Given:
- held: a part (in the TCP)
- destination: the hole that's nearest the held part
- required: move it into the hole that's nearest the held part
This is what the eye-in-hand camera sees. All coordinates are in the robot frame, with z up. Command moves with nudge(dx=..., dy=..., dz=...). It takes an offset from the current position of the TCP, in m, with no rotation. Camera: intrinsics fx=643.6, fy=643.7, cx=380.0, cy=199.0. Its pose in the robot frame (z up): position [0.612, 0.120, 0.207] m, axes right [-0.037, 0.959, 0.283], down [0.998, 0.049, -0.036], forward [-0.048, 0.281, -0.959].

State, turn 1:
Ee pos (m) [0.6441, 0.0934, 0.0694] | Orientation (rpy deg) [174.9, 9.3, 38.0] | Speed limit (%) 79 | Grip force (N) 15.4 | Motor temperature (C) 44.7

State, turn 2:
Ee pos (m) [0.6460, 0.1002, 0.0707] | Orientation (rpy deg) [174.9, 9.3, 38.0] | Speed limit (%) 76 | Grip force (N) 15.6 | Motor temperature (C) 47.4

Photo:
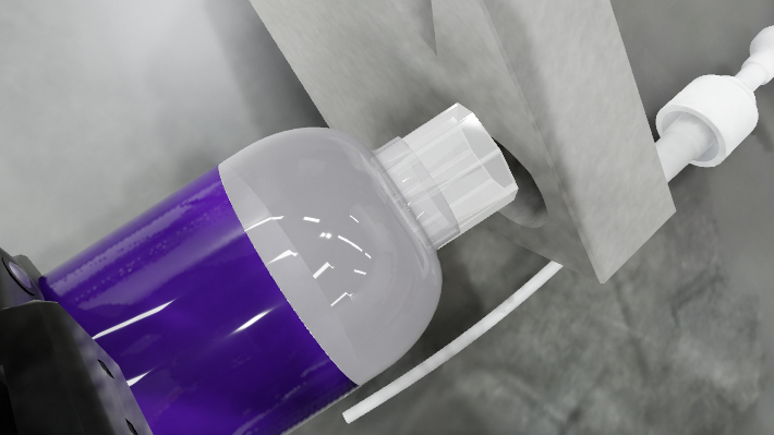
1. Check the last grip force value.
15.6 N

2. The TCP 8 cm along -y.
nudge(dx=0.0000, dy=-0.0800, dz=0.0000)

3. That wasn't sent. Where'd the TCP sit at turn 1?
[0.6441, 0.0934, 0.0694]

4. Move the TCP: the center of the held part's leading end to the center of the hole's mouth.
nudge(dx=0.0041, dy=0.0077, dz=-0.0098)
